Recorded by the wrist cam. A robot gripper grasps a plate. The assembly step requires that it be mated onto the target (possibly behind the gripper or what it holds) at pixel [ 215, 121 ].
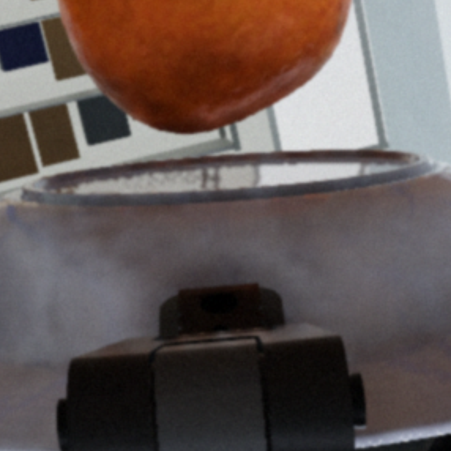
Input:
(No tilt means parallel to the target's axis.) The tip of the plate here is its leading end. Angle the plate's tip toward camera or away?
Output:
toward

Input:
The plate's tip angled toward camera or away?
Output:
away

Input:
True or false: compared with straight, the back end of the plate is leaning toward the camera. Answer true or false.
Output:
true

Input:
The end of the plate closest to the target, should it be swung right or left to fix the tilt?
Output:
It should be swung left.

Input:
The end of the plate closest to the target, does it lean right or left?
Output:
It leans right.
